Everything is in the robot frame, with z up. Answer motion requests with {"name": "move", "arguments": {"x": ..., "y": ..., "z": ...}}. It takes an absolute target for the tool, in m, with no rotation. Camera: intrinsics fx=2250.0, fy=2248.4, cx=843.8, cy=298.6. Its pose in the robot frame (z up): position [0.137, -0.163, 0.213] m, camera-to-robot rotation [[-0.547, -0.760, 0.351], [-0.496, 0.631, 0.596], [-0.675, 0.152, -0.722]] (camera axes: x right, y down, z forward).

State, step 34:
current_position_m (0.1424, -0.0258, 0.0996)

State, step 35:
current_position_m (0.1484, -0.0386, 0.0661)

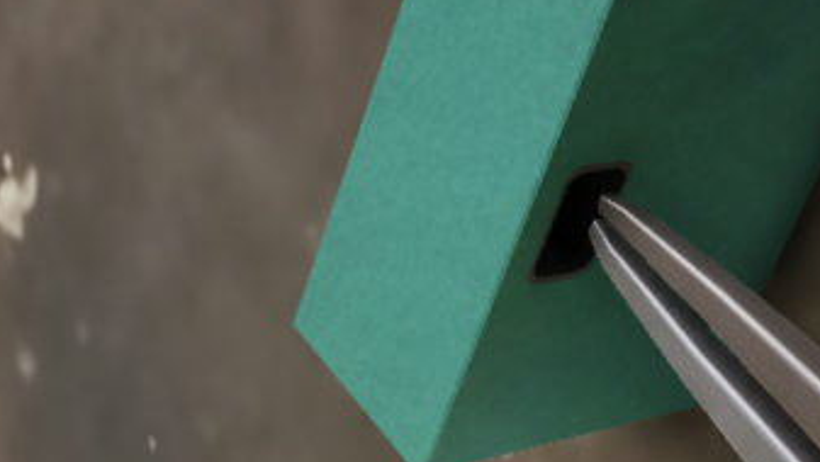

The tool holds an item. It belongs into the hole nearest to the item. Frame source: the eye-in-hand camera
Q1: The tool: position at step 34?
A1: (0.1424, -0.0258, 0.0996)
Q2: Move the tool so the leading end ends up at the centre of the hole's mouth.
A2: {"name": "move", "arguments": {"x": 0.1520, "y": -0.0325, "z": 0.0635}}
